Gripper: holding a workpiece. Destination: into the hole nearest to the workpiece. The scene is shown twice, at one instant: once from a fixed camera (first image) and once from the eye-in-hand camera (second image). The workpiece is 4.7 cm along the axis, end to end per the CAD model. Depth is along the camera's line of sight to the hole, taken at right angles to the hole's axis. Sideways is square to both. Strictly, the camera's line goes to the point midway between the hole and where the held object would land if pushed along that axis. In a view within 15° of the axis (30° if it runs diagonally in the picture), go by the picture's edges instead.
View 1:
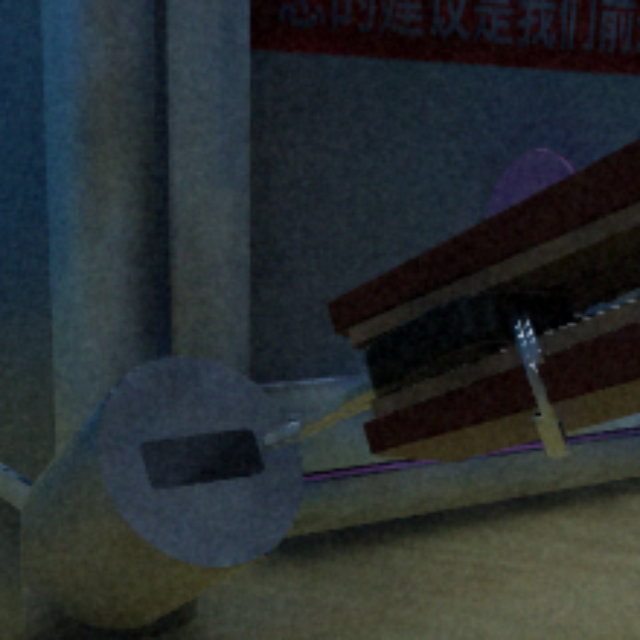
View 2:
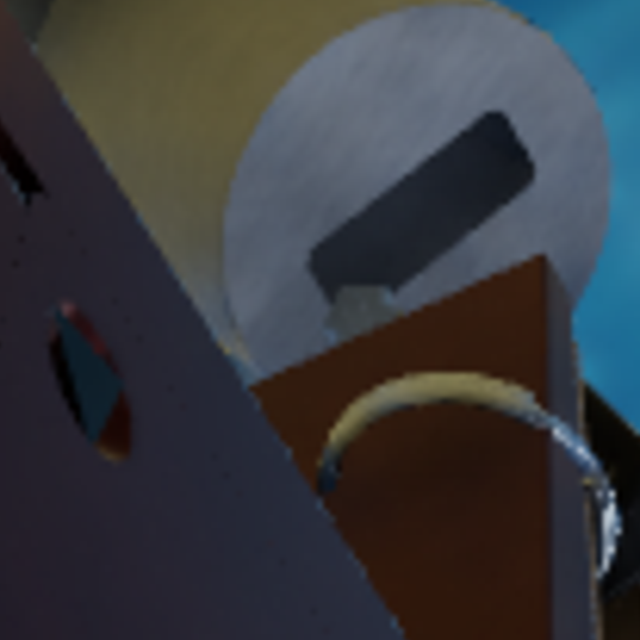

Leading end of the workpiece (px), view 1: [263, 447]
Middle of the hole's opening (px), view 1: [203, 458]
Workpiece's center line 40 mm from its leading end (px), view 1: [507, 327]
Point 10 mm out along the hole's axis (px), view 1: [236, 430]
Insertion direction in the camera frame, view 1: [-0.34, 0.34, 0.87]
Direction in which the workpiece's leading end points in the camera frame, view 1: [-0.53, 0.30, 0.79]
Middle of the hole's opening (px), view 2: [423, 216]
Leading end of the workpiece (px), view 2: [346, 294]
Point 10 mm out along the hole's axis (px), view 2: [491, 262]
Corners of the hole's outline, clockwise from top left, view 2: [300, 256], [499, 102], [541, 177], [346, 331]
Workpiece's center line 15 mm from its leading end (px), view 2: [402, 389]
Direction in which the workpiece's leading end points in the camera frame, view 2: [-0.25, -0.19, 0.95]
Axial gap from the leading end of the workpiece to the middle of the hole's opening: 3 mm
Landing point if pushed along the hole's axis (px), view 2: [330, 282]
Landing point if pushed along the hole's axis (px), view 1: [255, 453]

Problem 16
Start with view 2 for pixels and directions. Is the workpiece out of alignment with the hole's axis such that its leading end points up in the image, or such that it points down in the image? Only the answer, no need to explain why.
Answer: Up

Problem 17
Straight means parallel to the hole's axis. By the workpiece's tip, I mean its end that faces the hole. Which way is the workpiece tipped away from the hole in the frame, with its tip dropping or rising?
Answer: rising

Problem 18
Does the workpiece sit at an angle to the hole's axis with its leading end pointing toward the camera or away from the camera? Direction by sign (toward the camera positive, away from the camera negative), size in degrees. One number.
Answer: -8

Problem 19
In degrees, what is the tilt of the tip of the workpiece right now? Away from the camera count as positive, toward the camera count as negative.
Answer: +8°

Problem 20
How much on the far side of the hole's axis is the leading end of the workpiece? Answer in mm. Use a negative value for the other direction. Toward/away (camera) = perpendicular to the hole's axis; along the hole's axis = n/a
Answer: -3

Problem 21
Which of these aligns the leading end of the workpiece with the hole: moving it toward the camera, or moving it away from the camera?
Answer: Away

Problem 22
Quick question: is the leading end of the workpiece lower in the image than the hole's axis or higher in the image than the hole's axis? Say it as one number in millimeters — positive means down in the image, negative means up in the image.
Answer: 7

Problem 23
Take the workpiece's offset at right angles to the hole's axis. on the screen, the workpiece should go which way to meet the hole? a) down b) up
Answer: b

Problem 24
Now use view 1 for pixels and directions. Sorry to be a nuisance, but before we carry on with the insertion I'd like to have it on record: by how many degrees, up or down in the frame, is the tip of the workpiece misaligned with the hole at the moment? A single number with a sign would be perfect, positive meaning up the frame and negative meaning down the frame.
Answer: +9°

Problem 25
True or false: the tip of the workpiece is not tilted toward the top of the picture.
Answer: False

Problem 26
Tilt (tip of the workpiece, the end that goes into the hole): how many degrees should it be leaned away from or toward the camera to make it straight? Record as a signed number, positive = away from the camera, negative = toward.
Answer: 9°
